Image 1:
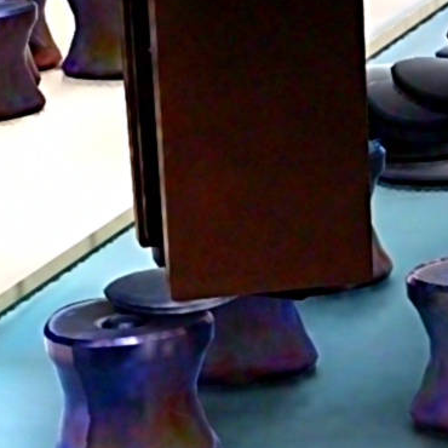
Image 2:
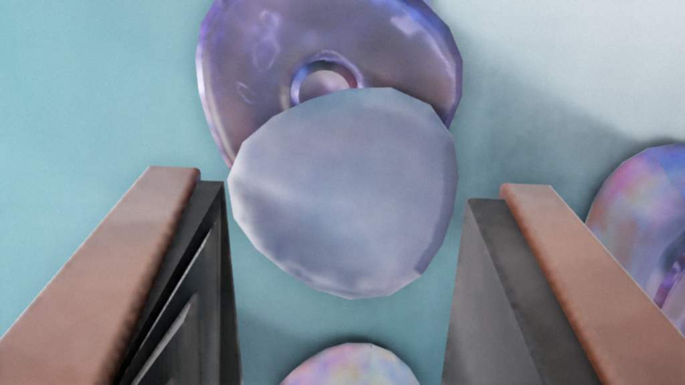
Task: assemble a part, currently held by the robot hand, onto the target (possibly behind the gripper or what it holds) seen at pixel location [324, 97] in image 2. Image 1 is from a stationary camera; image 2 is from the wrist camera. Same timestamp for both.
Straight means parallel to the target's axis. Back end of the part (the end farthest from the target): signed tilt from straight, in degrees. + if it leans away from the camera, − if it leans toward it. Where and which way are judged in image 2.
-2°
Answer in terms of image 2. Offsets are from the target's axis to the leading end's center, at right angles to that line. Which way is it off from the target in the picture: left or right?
Right
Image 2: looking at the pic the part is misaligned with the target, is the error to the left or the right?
to the right
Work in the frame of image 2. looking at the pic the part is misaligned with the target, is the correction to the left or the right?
to the left
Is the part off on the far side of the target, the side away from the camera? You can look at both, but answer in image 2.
Yes
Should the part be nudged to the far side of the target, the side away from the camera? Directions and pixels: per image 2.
No
